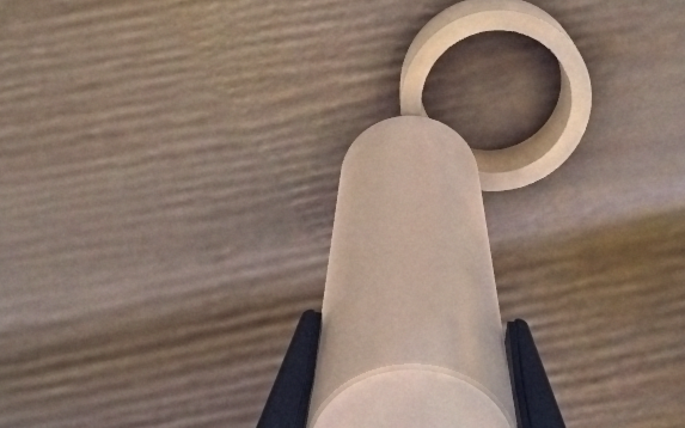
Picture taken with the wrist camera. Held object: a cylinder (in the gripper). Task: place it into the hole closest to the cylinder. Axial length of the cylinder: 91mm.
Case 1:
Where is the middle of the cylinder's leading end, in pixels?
(409, 179)
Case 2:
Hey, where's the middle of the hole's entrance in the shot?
(496, 103)
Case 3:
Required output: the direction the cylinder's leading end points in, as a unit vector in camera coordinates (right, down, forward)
[0.00, -0.39, 0.92]
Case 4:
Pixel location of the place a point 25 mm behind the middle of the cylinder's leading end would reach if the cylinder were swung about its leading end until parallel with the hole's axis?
(410, 226)
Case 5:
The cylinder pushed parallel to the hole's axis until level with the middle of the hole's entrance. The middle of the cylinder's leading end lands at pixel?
(409, 174)
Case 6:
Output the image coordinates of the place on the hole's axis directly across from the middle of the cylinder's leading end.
(497, 108)
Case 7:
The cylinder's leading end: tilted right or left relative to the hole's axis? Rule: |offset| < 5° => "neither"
neither
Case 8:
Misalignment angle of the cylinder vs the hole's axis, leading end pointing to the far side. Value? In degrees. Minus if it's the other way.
-3
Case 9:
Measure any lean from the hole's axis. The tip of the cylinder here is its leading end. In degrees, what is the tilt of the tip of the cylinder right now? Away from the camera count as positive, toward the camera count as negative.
-3°
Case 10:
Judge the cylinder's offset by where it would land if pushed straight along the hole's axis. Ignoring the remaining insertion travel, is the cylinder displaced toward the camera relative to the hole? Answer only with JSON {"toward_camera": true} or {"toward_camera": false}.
{"toward_camera": false}
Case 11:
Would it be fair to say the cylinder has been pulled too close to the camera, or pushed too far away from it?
pushed
